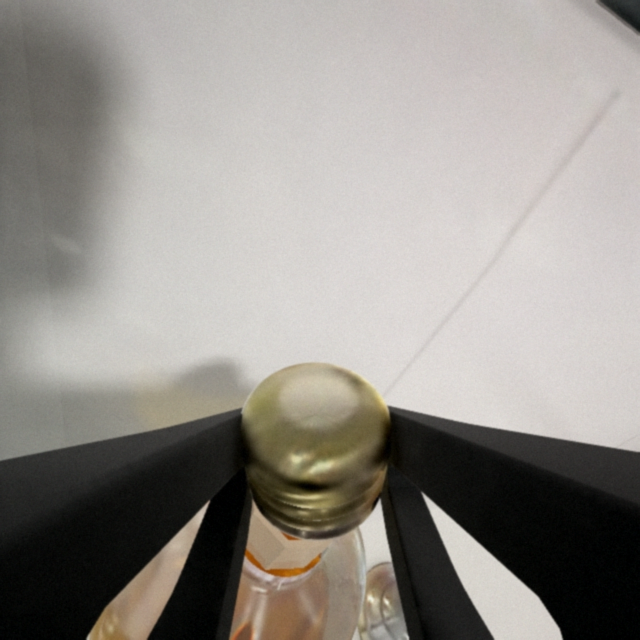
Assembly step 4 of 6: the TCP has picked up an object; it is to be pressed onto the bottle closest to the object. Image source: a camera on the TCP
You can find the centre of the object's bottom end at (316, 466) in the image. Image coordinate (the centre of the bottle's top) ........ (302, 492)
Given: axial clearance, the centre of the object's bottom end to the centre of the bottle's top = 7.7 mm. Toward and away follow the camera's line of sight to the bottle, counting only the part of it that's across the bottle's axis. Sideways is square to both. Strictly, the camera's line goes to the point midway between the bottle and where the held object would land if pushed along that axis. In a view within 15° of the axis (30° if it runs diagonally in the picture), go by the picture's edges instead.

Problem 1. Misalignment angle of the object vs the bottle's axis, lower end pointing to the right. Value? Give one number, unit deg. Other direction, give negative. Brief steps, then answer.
Lower end at (316, 466)
10 mm back along its center line: (317, 441)
If it were straight, that would be at (334, 443)
The difference has a component of 14.6 px to the left
At about 5.21 px/mm, that's 14.6 / 5.21 = 2.8 mm
Its back end leans asin(2.8 / 10) = 16° that way, so its lower end points to the right
=> 16
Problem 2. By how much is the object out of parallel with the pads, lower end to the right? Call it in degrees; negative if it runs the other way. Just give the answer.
-1
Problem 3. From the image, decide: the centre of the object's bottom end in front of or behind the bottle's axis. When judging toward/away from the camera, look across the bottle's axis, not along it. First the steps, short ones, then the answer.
Lower end at (316, 466), bottle at (302, 492)
Gap along the axis ≈ 7.7 mm
Pushed straight on, it lands at (304, 482)
Its miss has a component of 8.3 px away from the viewer
Scale that way ≈ 4.09 px/mm
Offset = 8.3 / 4.09 = 2.0 mm
=> Behind
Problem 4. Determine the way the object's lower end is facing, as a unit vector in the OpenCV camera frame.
[-0.03, 0.76, 0.65]
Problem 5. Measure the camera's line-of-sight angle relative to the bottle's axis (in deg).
30
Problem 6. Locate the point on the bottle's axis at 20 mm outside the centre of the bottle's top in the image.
(338, 447)
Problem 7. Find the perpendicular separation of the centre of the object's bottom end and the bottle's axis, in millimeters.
2.3
